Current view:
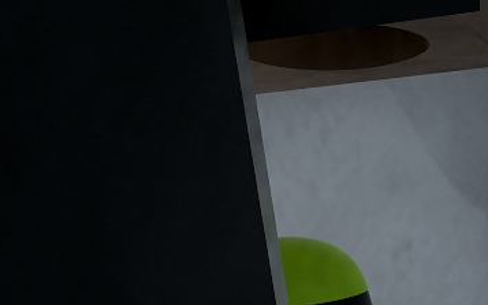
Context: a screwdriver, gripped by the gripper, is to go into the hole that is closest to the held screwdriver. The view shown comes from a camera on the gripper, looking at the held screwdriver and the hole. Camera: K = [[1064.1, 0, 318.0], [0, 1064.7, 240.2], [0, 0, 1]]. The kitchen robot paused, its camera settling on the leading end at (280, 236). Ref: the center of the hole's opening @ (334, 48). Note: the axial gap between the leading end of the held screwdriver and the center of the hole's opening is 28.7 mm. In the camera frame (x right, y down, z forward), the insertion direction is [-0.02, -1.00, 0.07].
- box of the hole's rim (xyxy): [239, 23, 428, 70]
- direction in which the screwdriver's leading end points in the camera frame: [-0.11, -0.99, -0.08]
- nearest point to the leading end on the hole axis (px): (338, 233)
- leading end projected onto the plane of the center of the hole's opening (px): (277, 56)
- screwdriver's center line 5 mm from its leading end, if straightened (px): (281, 268)
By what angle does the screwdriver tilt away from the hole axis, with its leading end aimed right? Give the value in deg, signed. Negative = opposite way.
-5
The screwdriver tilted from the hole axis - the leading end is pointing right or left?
left
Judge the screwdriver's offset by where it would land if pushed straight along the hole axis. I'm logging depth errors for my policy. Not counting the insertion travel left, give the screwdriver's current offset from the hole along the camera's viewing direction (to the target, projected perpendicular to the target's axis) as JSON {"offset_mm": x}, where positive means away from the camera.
{"offset_mm": 4.0}
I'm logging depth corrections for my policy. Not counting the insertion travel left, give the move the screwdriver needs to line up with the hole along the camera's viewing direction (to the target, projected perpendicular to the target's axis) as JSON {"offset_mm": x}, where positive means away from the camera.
{"offset_mm": -4.0}
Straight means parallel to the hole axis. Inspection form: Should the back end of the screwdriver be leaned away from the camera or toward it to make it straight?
The back end should be leaned 8° toward the camera.
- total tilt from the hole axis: 10 deg
